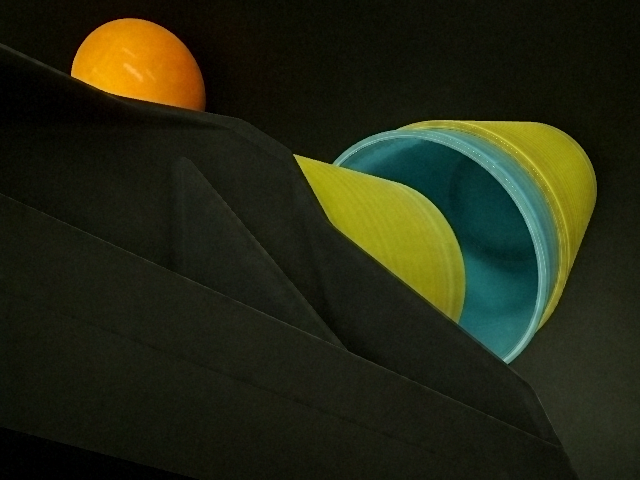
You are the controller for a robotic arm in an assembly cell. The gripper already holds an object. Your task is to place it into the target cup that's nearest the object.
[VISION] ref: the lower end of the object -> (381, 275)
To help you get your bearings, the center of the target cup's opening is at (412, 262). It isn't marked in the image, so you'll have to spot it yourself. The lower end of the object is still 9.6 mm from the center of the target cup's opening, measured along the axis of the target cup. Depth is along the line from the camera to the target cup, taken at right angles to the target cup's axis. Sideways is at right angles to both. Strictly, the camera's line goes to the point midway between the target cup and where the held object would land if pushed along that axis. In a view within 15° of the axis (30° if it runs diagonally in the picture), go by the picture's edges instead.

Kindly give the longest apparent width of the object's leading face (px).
189 px
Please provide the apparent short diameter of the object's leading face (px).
156 px
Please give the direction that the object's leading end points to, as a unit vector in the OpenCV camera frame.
[0.64, -0.07, 0.76]
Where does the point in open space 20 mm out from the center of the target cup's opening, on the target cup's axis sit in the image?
(377, 285)
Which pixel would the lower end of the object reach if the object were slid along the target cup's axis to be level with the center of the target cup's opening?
(397, 264)
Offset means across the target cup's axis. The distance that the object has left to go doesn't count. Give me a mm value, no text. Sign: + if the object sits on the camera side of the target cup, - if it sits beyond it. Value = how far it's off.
-5.1
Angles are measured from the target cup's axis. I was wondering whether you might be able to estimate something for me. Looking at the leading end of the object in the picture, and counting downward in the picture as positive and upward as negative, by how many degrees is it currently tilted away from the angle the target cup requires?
+12°
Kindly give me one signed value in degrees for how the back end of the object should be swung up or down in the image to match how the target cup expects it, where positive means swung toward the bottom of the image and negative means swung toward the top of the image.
+12°
